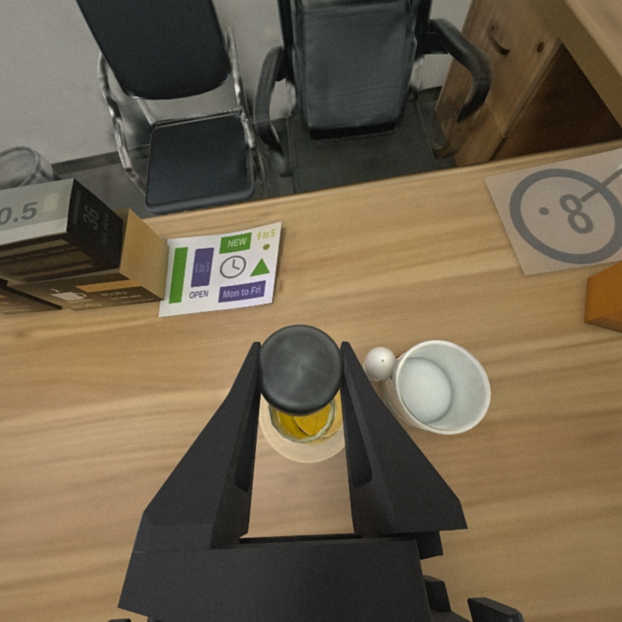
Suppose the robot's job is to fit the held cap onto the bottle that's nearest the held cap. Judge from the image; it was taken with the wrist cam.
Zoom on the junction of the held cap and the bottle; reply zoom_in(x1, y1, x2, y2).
zoom_in(180, 220, 420, 460)
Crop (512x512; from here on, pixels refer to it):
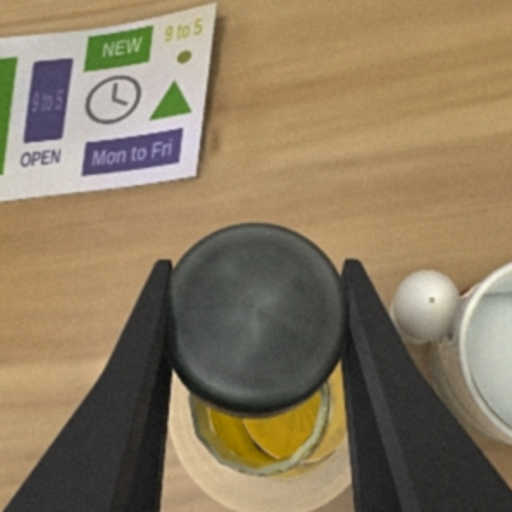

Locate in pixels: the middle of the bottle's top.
[256, 398]

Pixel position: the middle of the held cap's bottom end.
[254, 325]

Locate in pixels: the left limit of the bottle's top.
[188, 398]

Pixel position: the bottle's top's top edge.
[257, 327]

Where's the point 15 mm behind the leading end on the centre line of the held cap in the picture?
[255, 311]

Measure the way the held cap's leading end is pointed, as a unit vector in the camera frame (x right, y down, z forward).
[-0.05, 0.41, 0.91]

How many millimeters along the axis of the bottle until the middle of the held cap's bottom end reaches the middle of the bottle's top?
Unclear when looking along the axis: probably 10 to 27 mm. A look from the side would help.

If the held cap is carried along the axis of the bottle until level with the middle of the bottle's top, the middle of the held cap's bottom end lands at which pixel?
[262, 333]

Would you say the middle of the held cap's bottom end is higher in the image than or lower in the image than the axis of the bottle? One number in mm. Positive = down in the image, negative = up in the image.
-16

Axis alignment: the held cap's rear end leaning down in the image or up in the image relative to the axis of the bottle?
Up

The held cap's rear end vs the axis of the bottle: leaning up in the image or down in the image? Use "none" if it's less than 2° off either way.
Up

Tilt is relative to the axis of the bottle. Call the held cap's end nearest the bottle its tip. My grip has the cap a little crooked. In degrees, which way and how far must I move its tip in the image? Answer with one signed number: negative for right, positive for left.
-7°

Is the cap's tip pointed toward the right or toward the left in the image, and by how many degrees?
Toward the left, 7°
